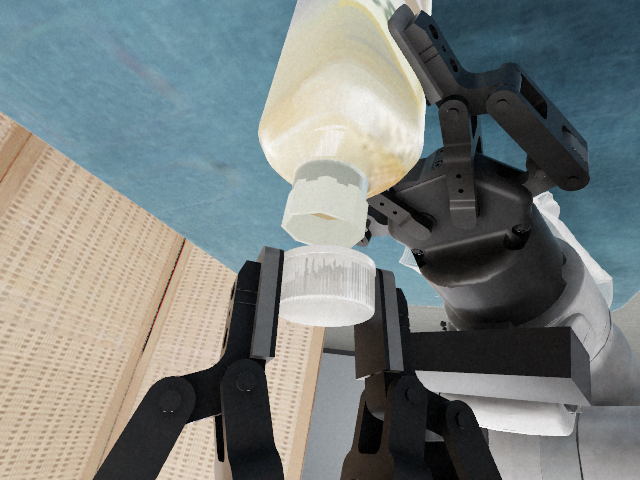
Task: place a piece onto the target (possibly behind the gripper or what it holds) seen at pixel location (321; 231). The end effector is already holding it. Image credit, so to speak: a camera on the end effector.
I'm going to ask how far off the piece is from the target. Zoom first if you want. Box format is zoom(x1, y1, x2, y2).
zoom(250, 160, 430, 340)
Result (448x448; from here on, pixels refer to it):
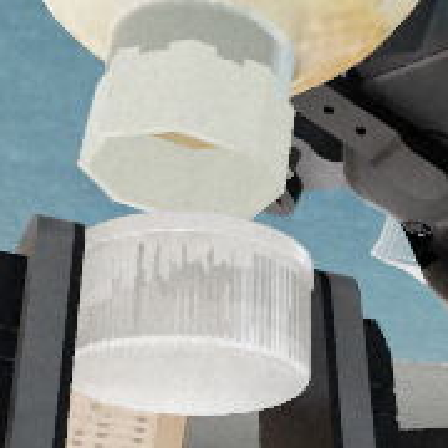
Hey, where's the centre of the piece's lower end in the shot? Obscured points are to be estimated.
(187, 266)
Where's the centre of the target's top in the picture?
(178, 178)
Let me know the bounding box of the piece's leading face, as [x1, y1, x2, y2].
[64, 209, 312, 311]
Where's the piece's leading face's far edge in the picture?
(178, 310)
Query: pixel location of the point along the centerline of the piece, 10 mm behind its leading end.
(185, 330)
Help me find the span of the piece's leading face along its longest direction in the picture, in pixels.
248 px
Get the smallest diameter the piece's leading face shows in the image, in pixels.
100 px
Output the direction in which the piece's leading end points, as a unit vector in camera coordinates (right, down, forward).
[0.05, -0.88, 0.47]
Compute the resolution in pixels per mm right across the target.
6.7
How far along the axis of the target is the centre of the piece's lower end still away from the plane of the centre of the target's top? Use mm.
11.8 mm
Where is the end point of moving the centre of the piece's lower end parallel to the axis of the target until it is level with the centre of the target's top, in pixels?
(200, 196)
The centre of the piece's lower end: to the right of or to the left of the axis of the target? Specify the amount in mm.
right, 3.8 mm
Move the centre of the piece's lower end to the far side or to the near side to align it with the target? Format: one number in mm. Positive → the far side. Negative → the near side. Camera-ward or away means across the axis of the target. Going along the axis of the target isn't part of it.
-4.5
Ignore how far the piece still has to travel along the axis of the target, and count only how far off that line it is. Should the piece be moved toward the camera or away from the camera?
toward the camera
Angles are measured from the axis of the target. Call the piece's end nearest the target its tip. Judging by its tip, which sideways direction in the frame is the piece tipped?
Left
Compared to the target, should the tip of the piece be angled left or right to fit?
Right.
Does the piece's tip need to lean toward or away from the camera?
It needs to lean toward the camera.
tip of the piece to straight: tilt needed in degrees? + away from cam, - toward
-3°
